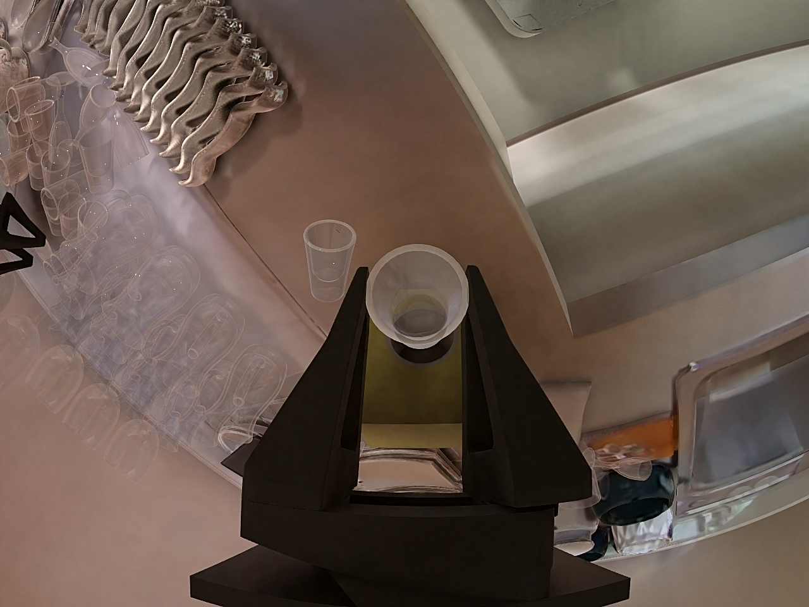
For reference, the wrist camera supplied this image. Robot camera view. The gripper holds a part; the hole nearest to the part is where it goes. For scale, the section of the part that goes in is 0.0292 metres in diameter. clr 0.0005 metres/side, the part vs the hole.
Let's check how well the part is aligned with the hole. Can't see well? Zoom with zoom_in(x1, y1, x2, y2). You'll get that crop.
zoom_in(290, 190, 500, 400)
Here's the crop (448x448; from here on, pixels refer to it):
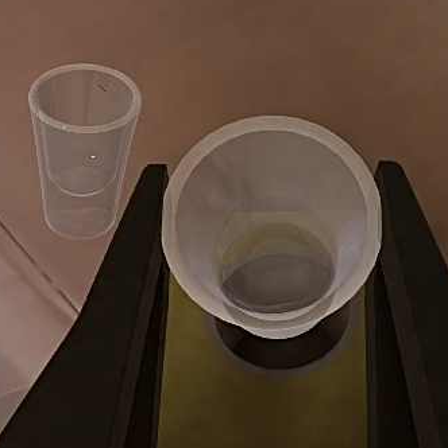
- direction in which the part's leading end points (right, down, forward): [0.06, 0.24, 0.97]
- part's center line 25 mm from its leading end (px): [274, 256]

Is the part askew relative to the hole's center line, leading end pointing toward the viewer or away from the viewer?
away

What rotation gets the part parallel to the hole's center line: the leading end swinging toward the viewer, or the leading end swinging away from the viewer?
toward
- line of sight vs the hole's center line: 31°
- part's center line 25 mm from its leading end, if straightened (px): [270, 210]
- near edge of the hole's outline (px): [286, 369]

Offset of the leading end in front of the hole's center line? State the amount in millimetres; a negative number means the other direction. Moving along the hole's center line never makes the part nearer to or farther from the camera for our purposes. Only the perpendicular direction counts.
-0.7
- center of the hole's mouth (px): [281, 309]
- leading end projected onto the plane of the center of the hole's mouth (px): [279, 306]
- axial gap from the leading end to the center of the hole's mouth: 9.9 mm
